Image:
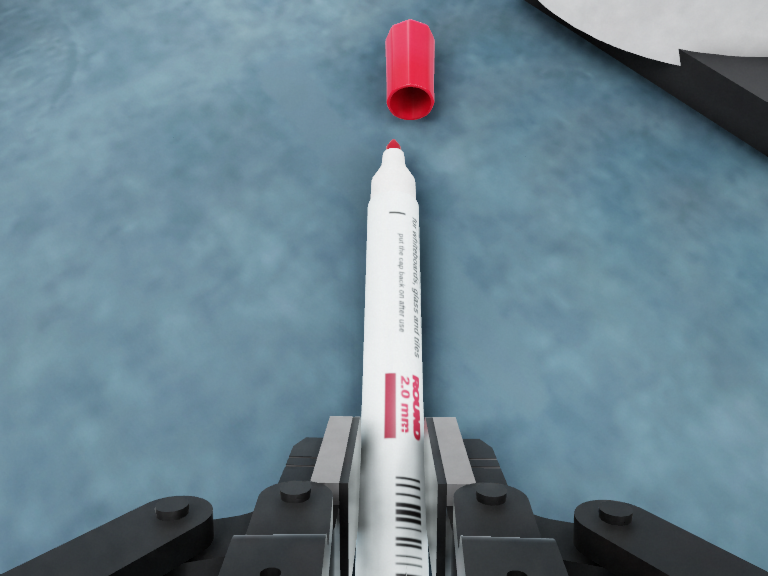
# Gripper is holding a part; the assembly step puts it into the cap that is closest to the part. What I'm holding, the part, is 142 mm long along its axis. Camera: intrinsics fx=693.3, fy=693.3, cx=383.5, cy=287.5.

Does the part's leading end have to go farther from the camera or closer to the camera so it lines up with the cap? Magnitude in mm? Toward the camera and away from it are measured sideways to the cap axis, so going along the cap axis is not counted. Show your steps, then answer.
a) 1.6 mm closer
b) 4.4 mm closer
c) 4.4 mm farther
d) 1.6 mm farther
Leading end at [393, 141], cap at [410, 103]
Gap along the axis ≈ 18.5 mm
Pushed straight in, it lands at [394, 99]
Its miss has a component of 3.9 px closer to the camera
Scale that way ≈ 2.39 px/mm
Offset = 3.9 / 2.39 = 1.6 mm
=> d

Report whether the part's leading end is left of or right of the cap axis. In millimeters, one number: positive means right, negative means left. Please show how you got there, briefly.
Leading end at [393, 141], cap at [410, 103]
Gap along the axis ≈ 18.5 mm
Pushed straight in, it lands at [394, 99]
Its miss has a component of 16.4 px left
Scale that way ≈ 3.11 px/mm
Offset = 16.4 / 3.11 = 5.3 mm
=> -5.3
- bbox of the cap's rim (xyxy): [389, 87, 431, 118]
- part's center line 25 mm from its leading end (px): [393, 204]
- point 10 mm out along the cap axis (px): [410, 125]
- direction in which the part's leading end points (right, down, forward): [0.01, -0.84, 0.55]
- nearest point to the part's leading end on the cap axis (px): [410, 144]
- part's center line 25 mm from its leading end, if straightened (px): [392, 204]
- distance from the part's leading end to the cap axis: 5.5 mm
